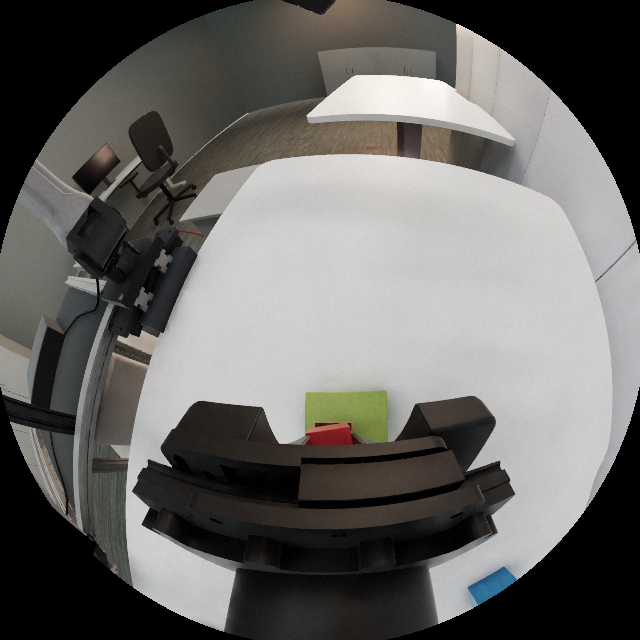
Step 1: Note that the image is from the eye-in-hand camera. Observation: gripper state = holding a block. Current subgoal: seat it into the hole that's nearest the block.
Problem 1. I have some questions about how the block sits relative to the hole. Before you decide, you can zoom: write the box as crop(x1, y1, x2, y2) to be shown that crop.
crop(260, 400, 360, 500)
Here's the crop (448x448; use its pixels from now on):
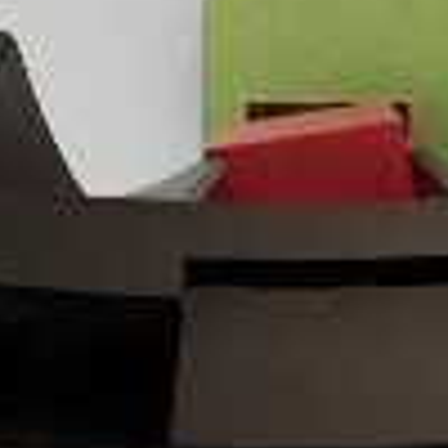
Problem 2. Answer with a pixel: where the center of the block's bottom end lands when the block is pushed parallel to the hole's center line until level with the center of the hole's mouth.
(326, 187)
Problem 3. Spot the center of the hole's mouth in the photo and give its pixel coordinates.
(325, 185)
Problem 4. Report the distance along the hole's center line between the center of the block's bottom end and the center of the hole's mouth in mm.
Hard to tell from nearly end-on: roughly 6 to 26 mm. A side view would help.
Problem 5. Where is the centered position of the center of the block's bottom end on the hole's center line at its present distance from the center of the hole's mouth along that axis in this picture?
(316, 194)
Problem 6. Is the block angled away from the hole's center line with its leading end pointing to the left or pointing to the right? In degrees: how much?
Unclear from this view: somewhere between 33 degrees left and 1 degree right. I'd look again from closer, or from another side.
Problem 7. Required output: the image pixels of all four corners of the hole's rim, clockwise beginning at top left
(245, 101), (409, 102), (408, 268), (242, 263)
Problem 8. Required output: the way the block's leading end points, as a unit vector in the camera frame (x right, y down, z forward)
[0.05, 0.34, 0.94]
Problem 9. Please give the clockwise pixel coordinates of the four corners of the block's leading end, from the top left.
(219, 125), (387, 98), (414, 261), (247, 287)
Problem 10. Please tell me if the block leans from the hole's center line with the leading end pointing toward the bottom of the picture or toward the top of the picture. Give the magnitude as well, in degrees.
Hard to tell from this view: somewhere between 8 degrees up and 27 degrees down. I'd look again from closer, or from another side.
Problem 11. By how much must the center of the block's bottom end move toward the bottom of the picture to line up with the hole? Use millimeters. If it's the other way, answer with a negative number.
0
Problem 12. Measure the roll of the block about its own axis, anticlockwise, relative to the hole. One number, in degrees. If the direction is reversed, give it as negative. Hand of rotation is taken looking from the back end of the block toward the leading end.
10
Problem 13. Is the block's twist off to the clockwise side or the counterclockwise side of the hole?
counterclockwise
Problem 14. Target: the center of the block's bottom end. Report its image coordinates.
(317, 195)
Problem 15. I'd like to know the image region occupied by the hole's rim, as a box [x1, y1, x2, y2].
[242, 101, 409, 268]
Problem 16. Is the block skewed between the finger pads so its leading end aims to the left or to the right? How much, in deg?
Can't tell exactly from this view: probably between 24 degrees left and 13 degrees right. A closer look or another angle would help.
